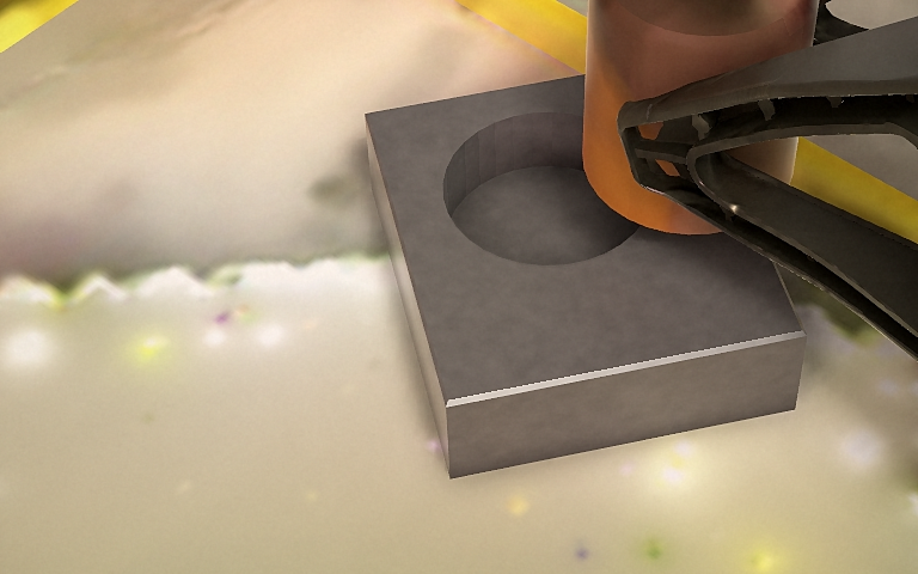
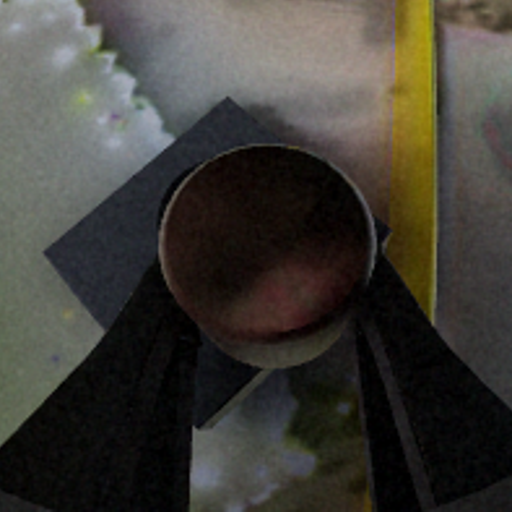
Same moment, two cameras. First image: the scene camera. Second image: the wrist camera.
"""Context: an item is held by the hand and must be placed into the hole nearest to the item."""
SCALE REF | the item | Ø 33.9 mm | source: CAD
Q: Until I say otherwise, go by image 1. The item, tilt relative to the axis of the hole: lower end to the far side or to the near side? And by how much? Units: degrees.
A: 1° to the near side
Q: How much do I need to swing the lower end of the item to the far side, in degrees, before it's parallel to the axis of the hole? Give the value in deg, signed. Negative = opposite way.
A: 1
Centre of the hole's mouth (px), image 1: (547, 186)
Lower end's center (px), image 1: (687, 157)
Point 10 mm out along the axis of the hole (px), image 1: (548, 143)
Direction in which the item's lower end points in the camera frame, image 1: [0.02, 0.66, 0.75]
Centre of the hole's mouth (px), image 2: (227, 219)
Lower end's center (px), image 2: (273, 291)
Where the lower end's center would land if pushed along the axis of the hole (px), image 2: (275, 298)
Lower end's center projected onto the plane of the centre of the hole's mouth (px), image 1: (685, 188)
